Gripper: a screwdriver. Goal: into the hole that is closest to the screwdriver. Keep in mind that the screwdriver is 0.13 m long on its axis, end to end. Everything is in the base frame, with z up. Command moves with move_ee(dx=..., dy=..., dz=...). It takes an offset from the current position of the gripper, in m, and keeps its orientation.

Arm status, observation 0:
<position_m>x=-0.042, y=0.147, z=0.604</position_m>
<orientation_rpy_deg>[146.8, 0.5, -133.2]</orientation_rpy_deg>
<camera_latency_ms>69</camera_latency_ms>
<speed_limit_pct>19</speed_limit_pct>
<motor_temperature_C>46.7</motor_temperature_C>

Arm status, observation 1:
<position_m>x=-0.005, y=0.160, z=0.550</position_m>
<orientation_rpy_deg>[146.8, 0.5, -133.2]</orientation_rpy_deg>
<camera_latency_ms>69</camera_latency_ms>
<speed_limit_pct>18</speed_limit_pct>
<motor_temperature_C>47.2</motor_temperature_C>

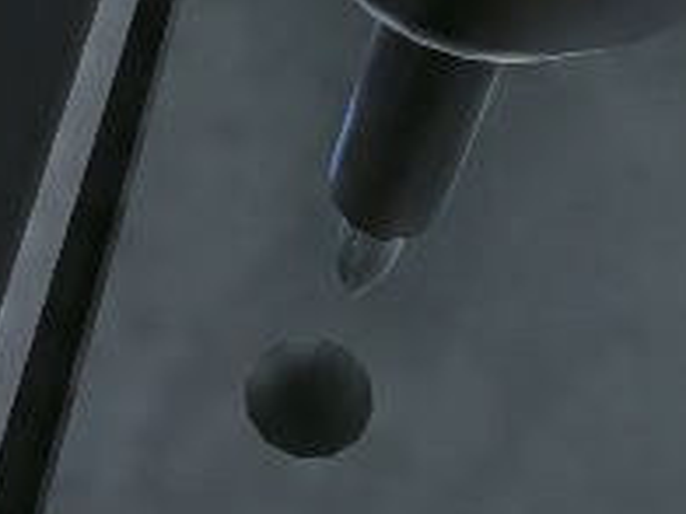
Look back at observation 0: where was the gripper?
x=-0.042, y=0.147, z=0.604
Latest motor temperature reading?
47.2 C
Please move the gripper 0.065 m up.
move_ee(dx=0.000, dy=0.000, dz=0.065)
